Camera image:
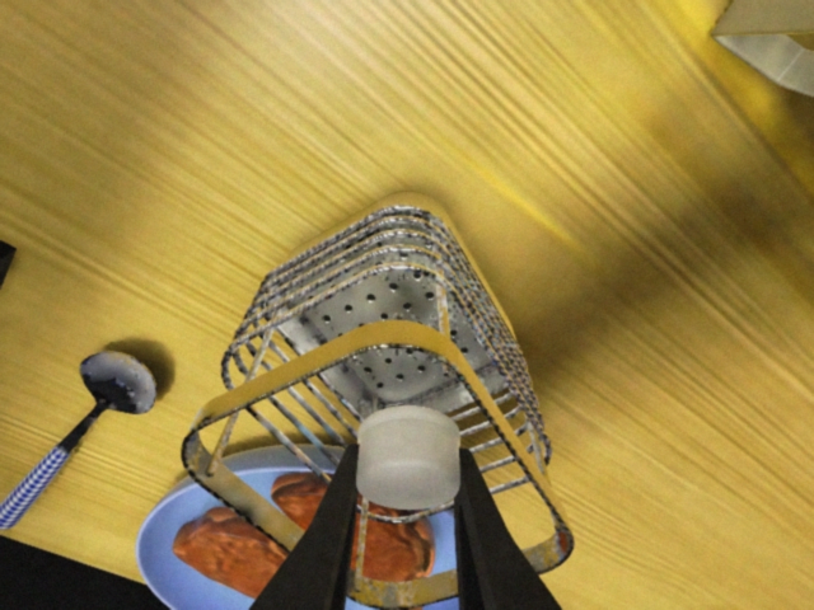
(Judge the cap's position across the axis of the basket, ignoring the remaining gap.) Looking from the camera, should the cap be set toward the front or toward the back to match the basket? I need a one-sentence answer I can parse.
It should be set toward the back.

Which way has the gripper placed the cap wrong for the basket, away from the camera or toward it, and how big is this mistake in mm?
Toward the camera, 1.3 mm.

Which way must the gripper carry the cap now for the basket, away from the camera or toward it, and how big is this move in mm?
Away from the camera, 1.3 mm.

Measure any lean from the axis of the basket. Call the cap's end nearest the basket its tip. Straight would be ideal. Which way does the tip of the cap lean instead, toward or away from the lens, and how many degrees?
Toward the lens, 11°

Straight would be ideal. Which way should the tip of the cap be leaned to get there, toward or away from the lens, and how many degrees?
Away from the lens, 11°

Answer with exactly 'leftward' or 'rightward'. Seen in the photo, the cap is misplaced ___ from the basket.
rightward
